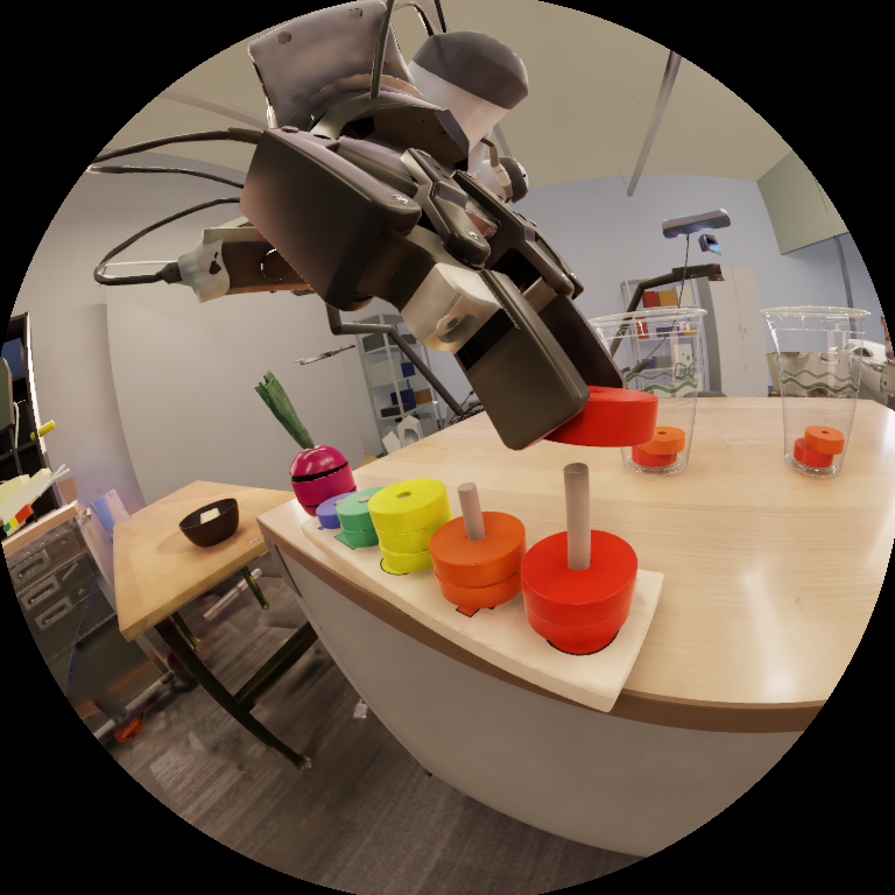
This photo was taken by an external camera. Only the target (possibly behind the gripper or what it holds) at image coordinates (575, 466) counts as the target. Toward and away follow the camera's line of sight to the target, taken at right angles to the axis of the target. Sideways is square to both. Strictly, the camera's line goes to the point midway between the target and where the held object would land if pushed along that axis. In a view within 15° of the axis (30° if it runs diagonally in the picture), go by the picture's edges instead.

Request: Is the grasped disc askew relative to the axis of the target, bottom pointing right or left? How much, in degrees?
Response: left, 9°

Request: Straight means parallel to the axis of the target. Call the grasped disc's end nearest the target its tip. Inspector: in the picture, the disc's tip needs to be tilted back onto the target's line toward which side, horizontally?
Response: Right

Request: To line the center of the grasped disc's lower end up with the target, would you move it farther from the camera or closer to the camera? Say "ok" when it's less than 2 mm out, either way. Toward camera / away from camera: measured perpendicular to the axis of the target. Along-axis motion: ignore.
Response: closer

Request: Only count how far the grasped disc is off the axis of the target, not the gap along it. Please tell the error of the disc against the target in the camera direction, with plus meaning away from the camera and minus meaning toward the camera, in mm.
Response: +4.9 mm

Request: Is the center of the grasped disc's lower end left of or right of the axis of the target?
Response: right

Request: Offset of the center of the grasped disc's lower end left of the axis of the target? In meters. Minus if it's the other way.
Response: -0.0040
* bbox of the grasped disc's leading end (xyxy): [519, 416, 655, 448]
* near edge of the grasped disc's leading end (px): (591, 447)
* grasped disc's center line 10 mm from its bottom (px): (589, 391)
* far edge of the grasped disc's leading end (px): (584, 417)
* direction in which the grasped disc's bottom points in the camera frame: [0.04, 0.96, 0.27]
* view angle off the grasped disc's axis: 78°
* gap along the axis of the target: 0.0084 m
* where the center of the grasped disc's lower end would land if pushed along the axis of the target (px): (589, 459)
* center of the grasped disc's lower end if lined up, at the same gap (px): (573, 435)
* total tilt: 9°
